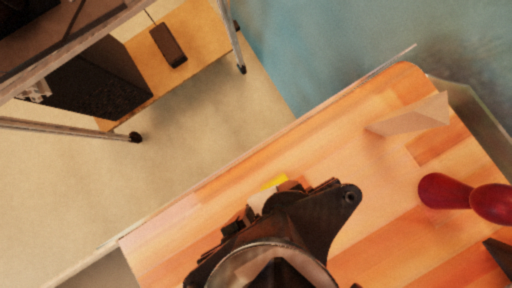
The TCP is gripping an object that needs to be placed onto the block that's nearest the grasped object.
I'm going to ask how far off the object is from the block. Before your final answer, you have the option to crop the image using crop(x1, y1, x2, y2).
crop(230, 150, 330, 250)
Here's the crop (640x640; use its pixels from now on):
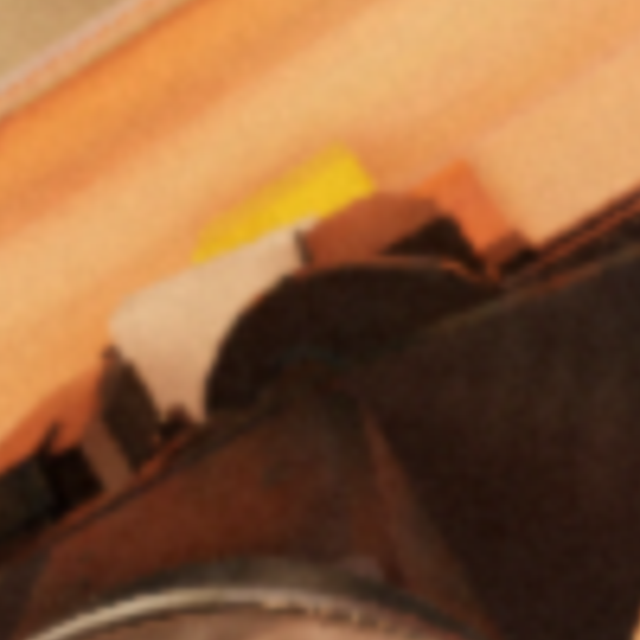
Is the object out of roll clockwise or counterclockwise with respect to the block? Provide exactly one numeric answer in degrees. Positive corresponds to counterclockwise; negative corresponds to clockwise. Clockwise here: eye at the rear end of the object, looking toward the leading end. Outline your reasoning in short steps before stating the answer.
Across its leading end, its midline runs from (165, 398) to (361, 312)
Matched to the block, that would run from (172, 411) to (353, 298)
So it's rolled about 8° clockwise
Answer: -8
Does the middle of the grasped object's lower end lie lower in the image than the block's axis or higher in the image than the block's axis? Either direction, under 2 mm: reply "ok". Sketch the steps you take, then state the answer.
Leading end at (262, 355), block at (323, 290)
Gap along the axis ≈ 18.4 mm
Pushed straight on, it lands at (262, 323)
Its miss has a component of 33.7 px toward the bottom of the picture
Scale that way ≈ 6.81 px/mm
Offset = 33.7 / 6.81 = 4.9 mm
Answer: lower
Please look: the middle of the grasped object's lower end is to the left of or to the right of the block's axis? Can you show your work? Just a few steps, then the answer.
Leading end at (262, 355), block at (323, 290)
Gap along the axis ≈ 18.4 mm
Pushed straight on, it lands at (262, 323)
Its miss has a component of 61.5 px left
Scale that way ≈ 6.72 px/mm
Offset = 61.5 / 6.72 = 9.2 mm
Answer: left
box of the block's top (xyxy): [186, 152, 463, 430]
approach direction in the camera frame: [0.08, 0.07, 0.99]
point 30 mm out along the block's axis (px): (337, 340)
